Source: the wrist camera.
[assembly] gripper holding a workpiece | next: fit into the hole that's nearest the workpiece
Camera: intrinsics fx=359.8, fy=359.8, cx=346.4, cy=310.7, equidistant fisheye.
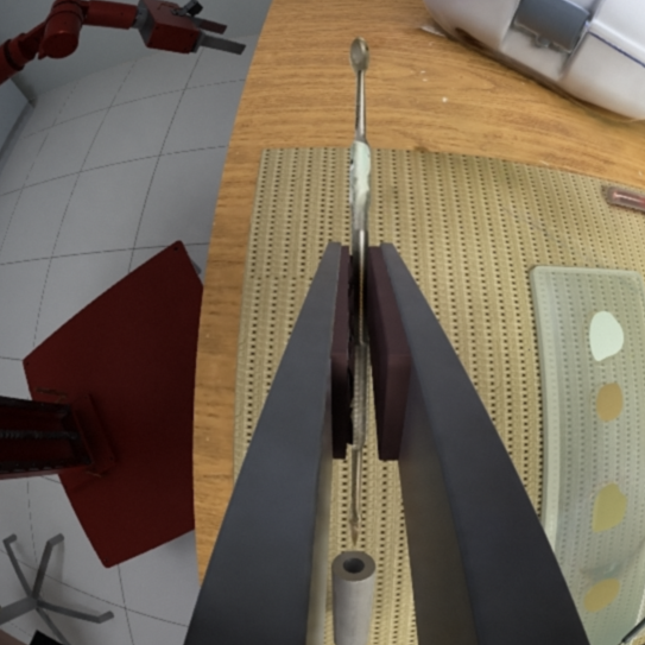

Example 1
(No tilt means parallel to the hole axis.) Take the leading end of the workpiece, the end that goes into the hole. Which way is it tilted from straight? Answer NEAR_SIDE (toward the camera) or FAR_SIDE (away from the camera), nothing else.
NEAR_SIDE
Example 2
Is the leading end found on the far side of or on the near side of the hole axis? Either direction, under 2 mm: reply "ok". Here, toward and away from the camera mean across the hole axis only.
Near side
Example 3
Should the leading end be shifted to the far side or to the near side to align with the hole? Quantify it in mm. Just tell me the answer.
8.2 mm to the far side
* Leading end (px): (354, 545)
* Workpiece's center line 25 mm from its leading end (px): (356, 480)
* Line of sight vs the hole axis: 40°
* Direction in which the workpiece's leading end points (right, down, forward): [-0.01, 1.00, 0.01]
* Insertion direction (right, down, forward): [-0.01, 0.99, 0.17]
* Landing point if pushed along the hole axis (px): (353, 581)
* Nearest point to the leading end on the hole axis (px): (355, 529)
